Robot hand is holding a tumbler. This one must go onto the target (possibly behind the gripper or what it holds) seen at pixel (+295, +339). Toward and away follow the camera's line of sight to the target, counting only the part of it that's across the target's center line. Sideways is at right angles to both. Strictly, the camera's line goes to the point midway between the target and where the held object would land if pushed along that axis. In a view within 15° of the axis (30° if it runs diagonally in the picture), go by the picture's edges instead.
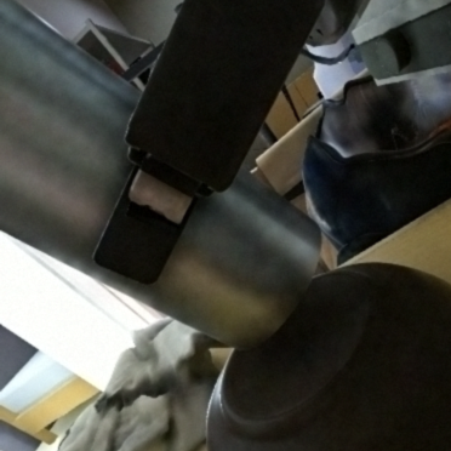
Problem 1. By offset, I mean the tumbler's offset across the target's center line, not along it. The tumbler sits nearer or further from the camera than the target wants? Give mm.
Further, 10.7 mm.

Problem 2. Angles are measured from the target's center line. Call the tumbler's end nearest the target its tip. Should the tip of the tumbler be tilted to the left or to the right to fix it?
The tip should be tilted to the left.
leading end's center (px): [271, 281]
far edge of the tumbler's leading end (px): [254, 265]
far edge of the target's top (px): [272, 310]
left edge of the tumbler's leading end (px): [231, 342]
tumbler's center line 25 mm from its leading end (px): [233, 258]
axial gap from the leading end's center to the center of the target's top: 3.07 cm
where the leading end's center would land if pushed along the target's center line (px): [303, 318]
